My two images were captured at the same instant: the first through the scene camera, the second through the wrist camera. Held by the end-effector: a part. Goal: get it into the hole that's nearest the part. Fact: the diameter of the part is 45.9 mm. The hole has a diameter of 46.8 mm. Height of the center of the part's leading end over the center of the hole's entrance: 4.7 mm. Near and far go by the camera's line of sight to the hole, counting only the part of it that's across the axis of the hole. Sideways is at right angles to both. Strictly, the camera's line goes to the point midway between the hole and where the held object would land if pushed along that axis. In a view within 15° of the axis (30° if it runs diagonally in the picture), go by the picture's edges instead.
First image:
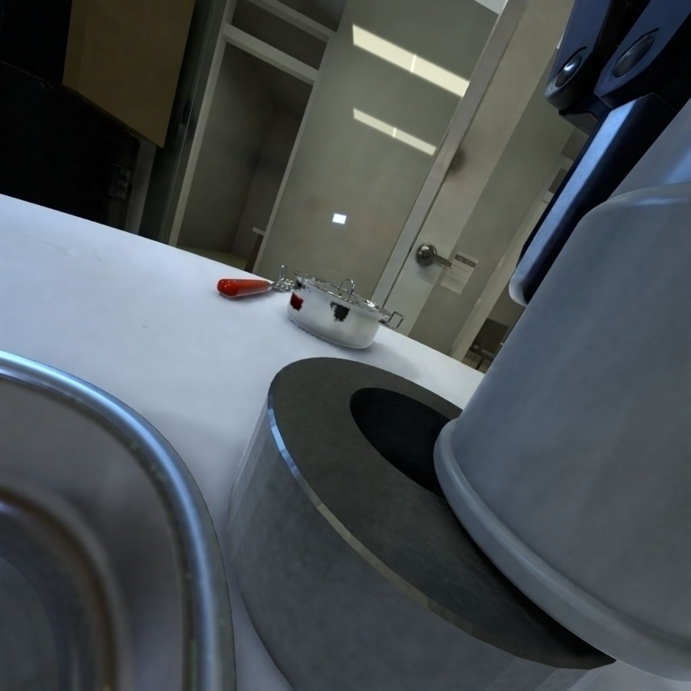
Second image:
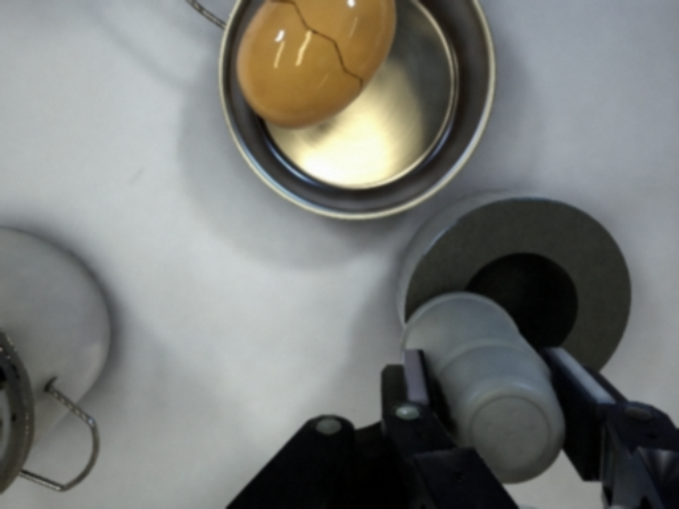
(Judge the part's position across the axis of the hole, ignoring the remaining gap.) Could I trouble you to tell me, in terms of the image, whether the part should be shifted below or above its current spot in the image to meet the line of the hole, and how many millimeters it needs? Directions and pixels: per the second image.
Above, 14.1 mm
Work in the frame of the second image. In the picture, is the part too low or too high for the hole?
It's too low in the picture.
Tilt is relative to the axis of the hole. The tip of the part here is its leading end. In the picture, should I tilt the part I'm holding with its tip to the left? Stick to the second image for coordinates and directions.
Yes
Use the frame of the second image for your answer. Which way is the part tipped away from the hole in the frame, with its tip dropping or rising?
dropping
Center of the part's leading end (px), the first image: (541, 509)
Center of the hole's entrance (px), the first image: (426, 434)
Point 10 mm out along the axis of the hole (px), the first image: (443, 405)
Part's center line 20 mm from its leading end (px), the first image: (603, 432)
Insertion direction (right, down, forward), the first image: [-0.40, 0.88, 0.25]
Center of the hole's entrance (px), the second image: (518, 310)
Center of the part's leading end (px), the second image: (459, 349)
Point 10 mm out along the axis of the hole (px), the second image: (528, 319)
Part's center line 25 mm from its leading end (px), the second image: (471, 370)
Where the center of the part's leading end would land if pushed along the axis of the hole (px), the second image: (456, 344)
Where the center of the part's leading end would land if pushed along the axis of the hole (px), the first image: (528, 526)
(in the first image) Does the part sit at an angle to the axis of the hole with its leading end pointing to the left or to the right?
Right
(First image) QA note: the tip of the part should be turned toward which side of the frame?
Left
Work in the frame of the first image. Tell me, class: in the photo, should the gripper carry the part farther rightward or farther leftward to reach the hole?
It should carry it farther leftward.
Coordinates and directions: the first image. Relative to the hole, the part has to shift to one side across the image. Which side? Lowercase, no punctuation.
left
